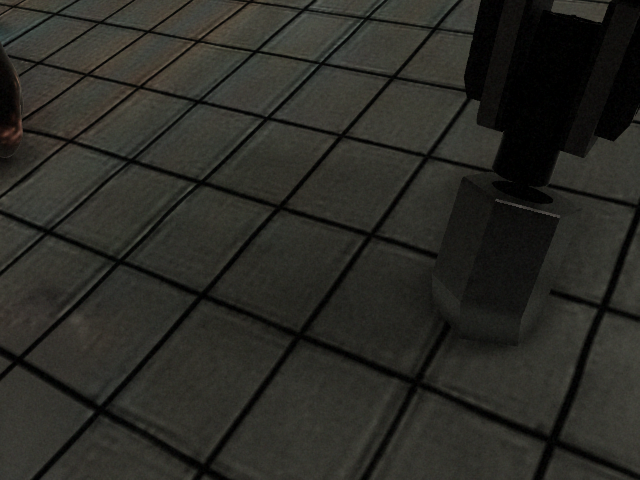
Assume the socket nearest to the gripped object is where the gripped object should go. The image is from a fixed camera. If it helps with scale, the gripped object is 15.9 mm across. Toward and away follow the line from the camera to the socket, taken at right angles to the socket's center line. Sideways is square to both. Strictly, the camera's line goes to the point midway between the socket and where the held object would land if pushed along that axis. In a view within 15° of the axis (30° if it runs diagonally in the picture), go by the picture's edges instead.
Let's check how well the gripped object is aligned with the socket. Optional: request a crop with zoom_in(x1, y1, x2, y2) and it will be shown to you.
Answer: zoom_in(330, 0, 640, 310)
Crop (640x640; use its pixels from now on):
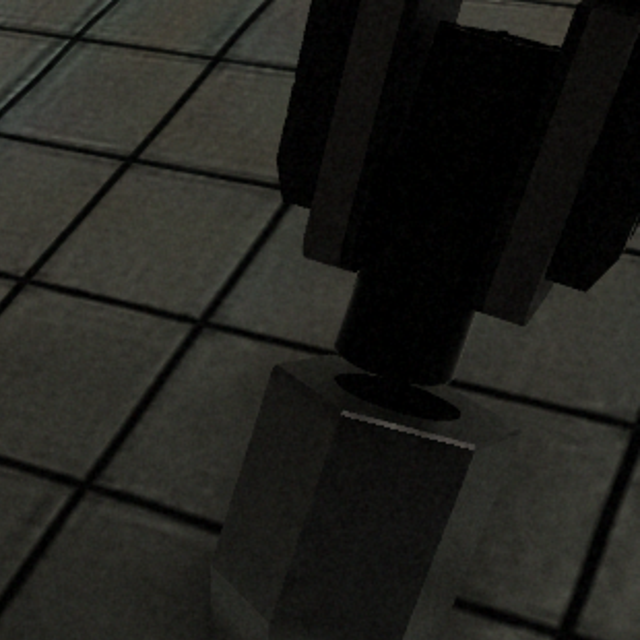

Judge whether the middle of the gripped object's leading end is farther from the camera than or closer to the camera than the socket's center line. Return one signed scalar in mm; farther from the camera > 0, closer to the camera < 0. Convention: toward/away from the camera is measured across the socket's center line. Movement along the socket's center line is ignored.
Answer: 2.7

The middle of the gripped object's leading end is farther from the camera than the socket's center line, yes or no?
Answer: yes

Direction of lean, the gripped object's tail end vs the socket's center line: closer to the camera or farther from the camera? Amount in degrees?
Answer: 5° closer
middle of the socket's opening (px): [397, 396]
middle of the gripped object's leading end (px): [392, 361]
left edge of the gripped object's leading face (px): [333, 344]
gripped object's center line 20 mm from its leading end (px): [443, 214]
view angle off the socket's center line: 77°
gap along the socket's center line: 3.5 mm
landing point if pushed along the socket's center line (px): [383, 386]
